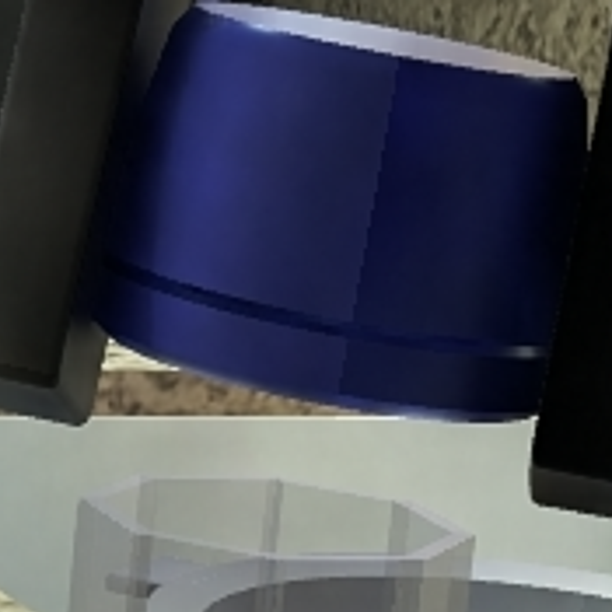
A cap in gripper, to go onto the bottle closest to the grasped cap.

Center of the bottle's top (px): [277, 515]
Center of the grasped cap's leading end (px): [321, 368]
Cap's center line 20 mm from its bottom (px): [380, 63]
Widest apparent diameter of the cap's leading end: 479 px
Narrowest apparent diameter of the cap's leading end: 74 px
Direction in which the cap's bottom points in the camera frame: [-0.18, 0.94, 0.28]
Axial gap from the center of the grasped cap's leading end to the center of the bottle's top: 10 mm
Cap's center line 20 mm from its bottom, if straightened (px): [354, 59]
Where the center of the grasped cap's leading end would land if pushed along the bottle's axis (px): [306, 510]
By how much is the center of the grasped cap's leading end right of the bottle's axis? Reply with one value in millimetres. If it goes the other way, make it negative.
2
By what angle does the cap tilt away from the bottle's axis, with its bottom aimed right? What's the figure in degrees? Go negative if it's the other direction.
-5
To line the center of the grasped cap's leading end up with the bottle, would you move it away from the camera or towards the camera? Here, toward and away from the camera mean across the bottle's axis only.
Towards
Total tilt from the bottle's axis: 5 degrees
